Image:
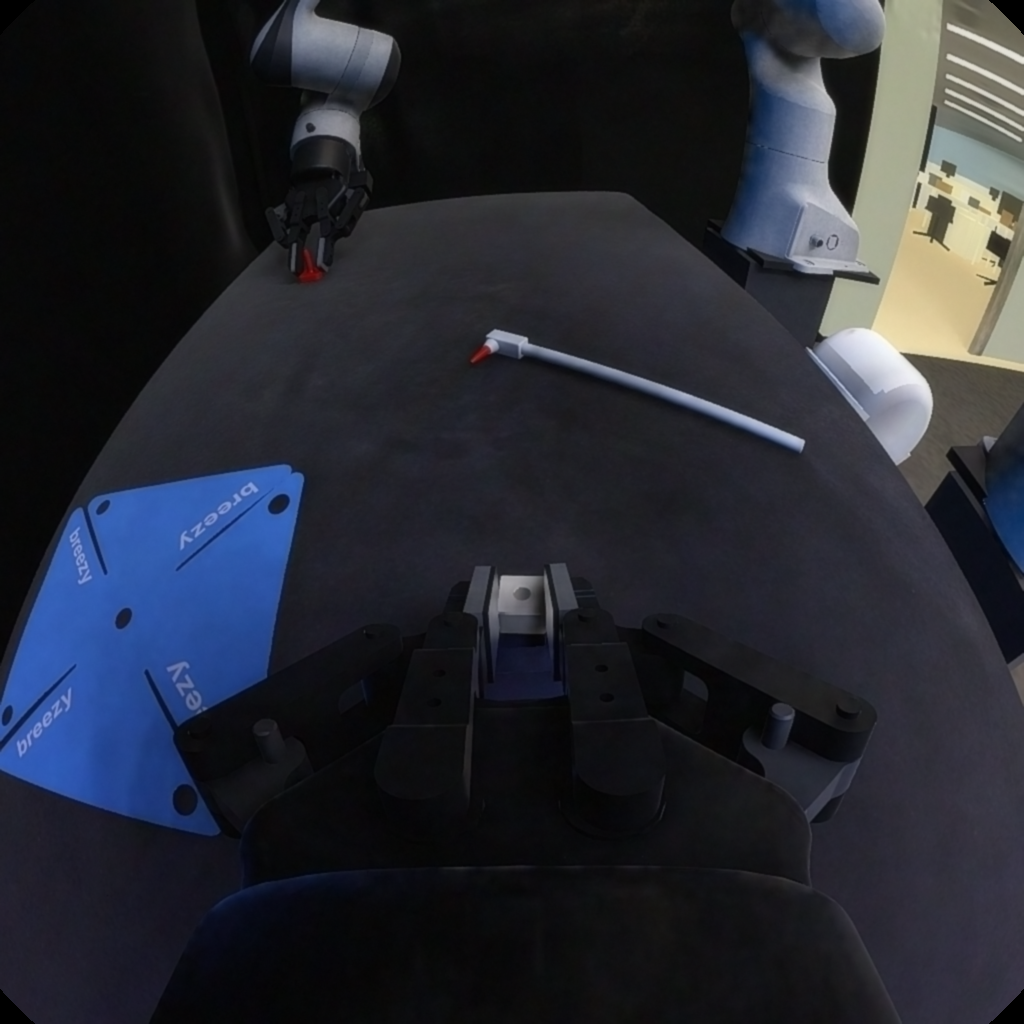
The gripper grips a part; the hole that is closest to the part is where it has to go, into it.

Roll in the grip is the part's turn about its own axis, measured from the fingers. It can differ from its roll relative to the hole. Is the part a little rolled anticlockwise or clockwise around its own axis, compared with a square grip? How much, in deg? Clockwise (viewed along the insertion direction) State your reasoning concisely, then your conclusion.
Across its leading end, its midline runs from (499, 614) to (547, 615)
Square in the fingers, that would run from (499, 615) to (547, 613)
So it's rolled about 4° clockwise
Answer: clockwise, 4°

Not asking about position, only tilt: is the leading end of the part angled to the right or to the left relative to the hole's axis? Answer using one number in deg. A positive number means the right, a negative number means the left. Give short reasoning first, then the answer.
Leading end at (523, 614)
10 mm back along its center line: (522, 597)
If it were straight, that would be at (522, 600)
The difference has a component of 0.1 px to the left
At about 3.0 px/mm, that's 0.1 / 3.0 = 0.0 mm
Its top leans asin(0.0 / 10) = 0° that way
Answer: 0

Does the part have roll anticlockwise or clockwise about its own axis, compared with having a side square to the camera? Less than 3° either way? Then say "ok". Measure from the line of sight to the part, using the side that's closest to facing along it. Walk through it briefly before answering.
Across its leading end, its midline runs from (499, 614) to (547, 615)
Square to the camera, that would run from (499, 616) to (547, 613)
So it's rolled about 6° clockwise
Answer: clockwise

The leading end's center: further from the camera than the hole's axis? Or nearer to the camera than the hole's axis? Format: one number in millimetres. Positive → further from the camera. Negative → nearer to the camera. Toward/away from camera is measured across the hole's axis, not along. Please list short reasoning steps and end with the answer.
Leading end at (523, 614), hole at (519, 624)
Gap along the axis ≈ 2.4 mm
Pushed straight in, it lands at (523, 618)
Its miss has a component of 6.7 px further from the camera
Scale that way ≈ 2.5 px/mm
Offset = 6.7 / 2.5 = 2.7 mm
Answer: 2.7

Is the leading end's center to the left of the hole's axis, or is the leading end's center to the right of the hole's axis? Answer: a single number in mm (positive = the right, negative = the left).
1.5

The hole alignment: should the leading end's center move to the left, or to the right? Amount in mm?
left, 1.5 mm

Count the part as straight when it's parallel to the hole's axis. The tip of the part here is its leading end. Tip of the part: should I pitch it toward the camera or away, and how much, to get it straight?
Away, 8°

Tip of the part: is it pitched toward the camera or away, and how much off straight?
Toward, 8°

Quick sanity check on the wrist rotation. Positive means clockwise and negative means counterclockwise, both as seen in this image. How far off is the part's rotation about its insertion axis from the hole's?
6°

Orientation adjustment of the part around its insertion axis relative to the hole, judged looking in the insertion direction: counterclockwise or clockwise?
counterclockwise

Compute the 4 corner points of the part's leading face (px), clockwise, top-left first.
(501, 595), (547, 596), (546, 634), (497, 633)

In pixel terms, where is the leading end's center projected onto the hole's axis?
(519, 621)
